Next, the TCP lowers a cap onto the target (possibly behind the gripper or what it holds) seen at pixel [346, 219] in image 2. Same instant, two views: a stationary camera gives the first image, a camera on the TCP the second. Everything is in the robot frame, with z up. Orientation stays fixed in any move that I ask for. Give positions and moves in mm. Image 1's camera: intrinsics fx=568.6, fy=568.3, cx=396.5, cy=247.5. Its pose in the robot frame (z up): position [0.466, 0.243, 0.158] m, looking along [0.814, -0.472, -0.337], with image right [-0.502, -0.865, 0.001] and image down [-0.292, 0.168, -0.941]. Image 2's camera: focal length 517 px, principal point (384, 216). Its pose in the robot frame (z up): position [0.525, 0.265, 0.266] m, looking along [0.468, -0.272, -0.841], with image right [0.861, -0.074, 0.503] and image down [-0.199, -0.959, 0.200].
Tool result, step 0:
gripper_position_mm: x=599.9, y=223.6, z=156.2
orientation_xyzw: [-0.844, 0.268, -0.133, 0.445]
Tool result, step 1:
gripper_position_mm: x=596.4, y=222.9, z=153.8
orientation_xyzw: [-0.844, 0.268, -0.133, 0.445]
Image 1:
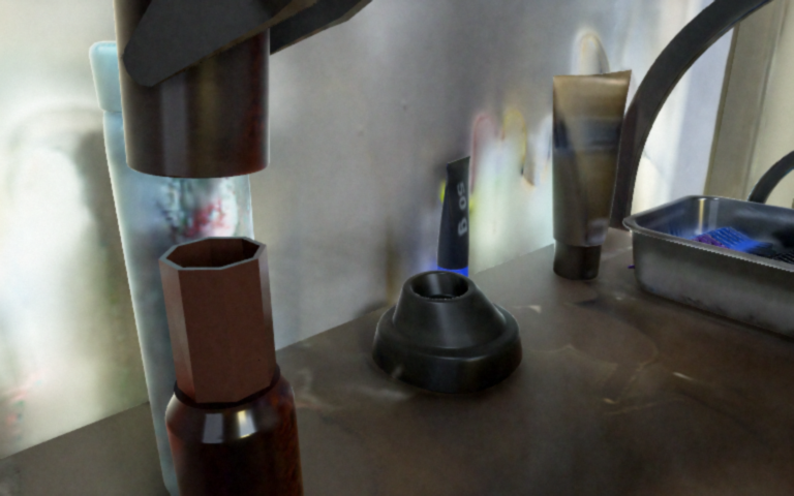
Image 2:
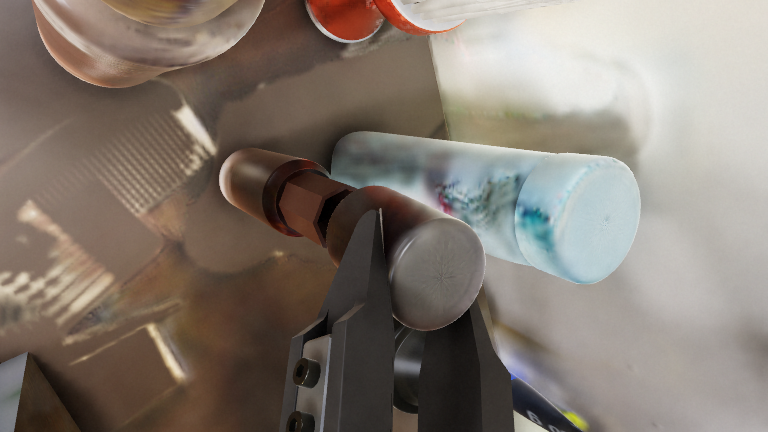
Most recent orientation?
[-0.844, 0.268, -0.133, 0.445]

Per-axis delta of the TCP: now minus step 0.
x=-3.5, y=-0.7, z=-2.4

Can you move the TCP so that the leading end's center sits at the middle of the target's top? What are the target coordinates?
x=598.7, y=221.8, z=132.6
